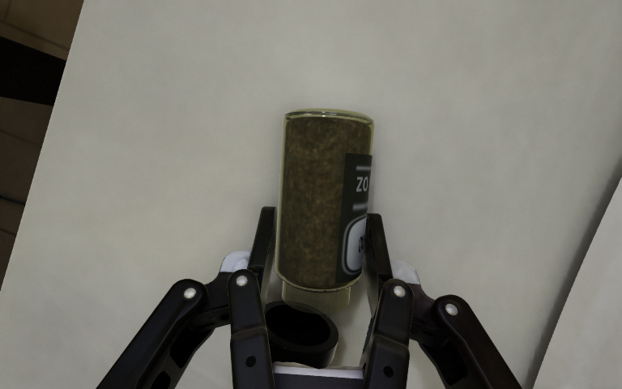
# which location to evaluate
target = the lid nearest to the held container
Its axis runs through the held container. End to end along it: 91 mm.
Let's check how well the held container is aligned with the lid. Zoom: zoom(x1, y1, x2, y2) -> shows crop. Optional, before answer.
zoom(120, 0, 480, 360)
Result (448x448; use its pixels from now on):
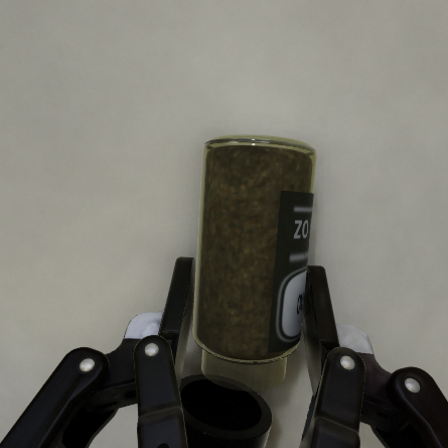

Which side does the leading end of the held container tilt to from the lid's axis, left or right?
right

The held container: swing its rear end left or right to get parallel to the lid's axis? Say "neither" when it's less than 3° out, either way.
right

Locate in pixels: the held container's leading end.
(243, 368)

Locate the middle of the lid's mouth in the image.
(221, 402)

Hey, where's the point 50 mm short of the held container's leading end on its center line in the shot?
(252, 249)

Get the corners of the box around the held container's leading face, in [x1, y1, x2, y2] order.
[201, 351, 285, 390]

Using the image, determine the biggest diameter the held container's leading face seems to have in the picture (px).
84 px

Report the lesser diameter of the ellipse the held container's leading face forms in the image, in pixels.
39 px

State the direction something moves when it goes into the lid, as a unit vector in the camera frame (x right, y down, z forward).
[-0.25, 0.96, 0.13]

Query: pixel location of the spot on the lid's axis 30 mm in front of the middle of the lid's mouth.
(239, 336)

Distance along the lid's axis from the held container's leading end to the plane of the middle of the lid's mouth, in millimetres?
16.9 mm

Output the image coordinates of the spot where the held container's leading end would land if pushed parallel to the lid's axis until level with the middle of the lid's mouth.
(233, 405)

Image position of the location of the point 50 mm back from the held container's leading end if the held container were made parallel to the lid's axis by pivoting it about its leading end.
(275, 253)
